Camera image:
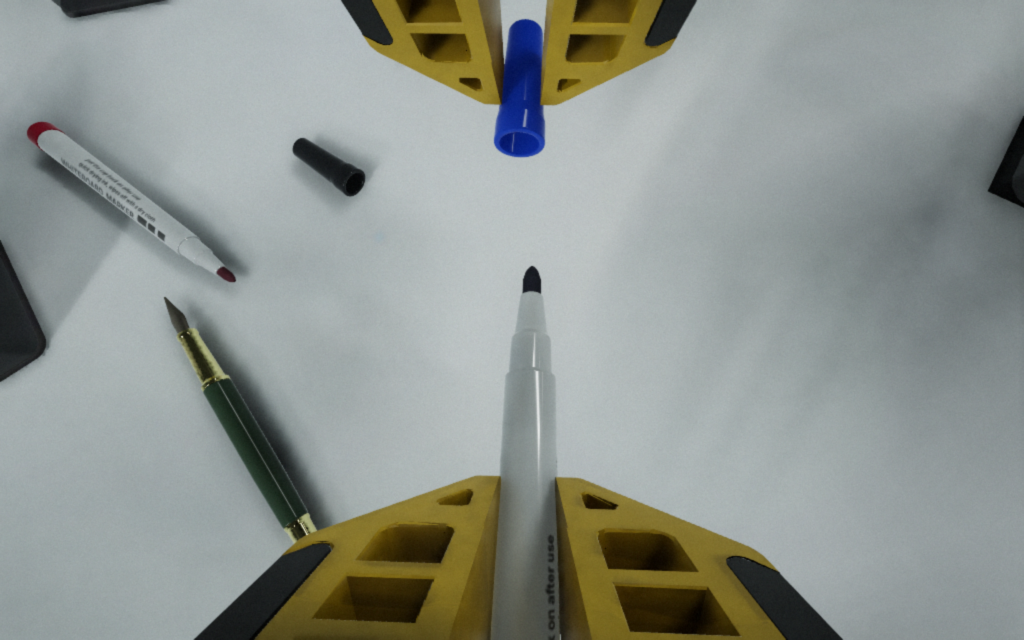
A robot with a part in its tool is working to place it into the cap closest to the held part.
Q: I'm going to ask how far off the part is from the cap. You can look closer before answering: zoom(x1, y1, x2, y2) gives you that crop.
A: zoom(410, 70, 740, 400)
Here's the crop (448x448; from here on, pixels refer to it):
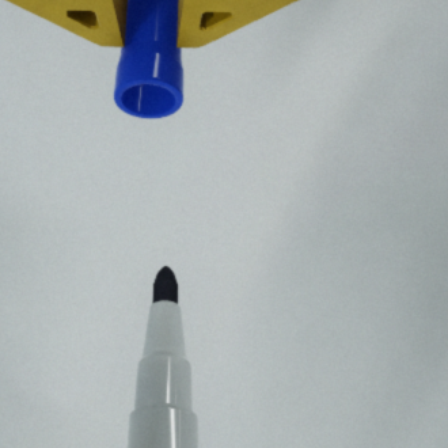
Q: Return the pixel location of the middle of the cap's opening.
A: (148, 100)
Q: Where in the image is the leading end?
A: (165, 267)
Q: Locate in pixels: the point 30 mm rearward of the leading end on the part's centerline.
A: (163, 422)
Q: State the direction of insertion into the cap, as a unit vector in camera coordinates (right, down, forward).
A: [0.06, -0.98, 0.19]
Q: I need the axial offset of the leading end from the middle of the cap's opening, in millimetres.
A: 35 mm
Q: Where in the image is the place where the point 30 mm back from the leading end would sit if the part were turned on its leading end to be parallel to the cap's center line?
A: (157, 431)
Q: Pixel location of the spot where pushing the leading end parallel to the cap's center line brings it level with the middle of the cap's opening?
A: (174, 94)
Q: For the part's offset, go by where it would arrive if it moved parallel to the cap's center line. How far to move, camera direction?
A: 3 mm away from the camera.
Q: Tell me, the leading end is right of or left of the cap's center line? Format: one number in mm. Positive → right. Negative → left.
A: 5
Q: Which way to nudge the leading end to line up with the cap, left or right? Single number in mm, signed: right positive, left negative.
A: -5
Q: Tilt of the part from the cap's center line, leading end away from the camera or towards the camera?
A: Away
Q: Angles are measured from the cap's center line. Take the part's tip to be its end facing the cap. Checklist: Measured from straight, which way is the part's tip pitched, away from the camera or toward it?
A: The tip is pitched 16° away from the camera.
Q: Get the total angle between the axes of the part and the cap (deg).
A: 16°
